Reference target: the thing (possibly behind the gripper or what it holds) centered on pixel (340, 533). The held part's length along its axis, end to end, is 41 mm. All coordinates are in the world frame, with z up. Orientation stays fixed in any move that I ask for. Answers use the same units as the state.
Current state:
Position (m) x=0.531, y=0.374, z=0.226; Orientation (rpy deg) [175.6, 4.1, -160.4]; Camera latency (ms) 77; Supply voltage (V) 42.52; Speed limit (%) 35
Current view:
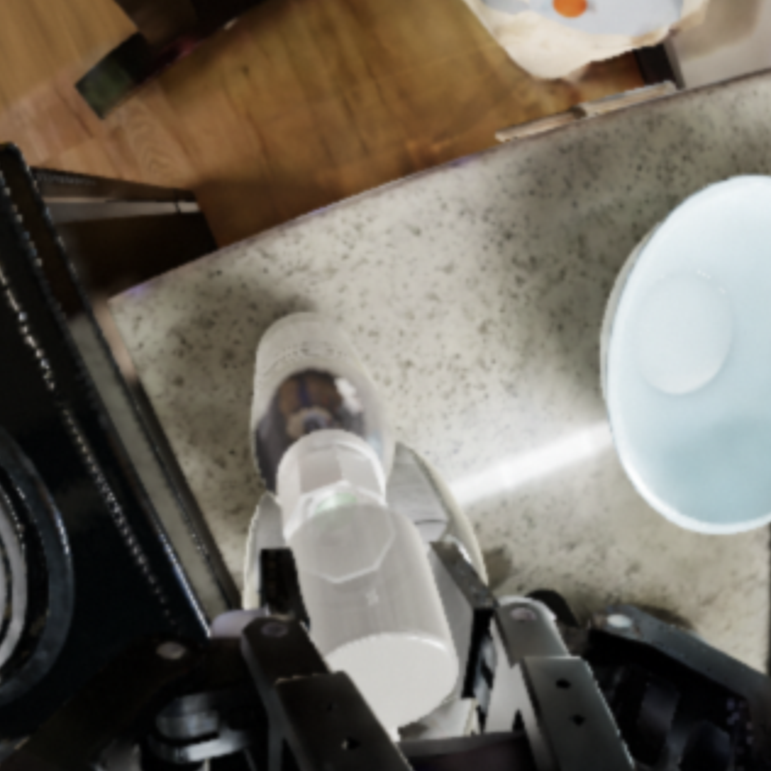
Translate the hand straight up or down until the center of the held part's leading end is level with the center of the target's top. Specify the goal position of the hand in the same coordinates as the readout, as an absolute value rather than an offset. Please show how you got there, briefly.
Now at x=0.531, y=0.374, z=0.226
Move by x=0.000, y=0.000, z=-0.012
x: 0.531 + 0.000 = 0.531
y: 0.374 + 0.000 = 0.374
z: 0.226 - 0.012 = 0.214
Answer: x=0.531, y=0.374, z=0.214
